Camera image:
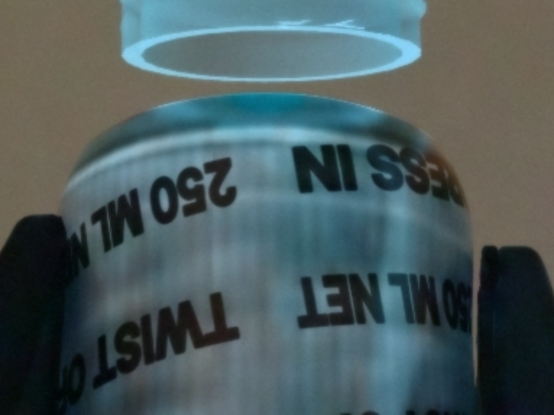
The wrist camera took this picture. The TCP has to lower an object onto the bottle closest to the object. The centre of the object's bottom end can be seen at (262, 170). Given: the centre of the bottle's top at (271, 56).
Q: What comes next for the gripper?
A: Swing the object's rear end 16° to the far side, pivoting on its leading end. Shift the object 0.08 cm right and 0.74 cm to the near side. Then slide it straight on.
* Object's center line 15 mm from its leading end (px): (264, 353)
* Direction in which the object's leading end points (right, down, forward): [0.01, -0.83, 0.55]
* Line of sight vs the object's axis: 67°
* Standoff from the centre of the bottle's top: 0.80 cm
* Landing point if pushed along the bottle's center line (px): (261, 72)
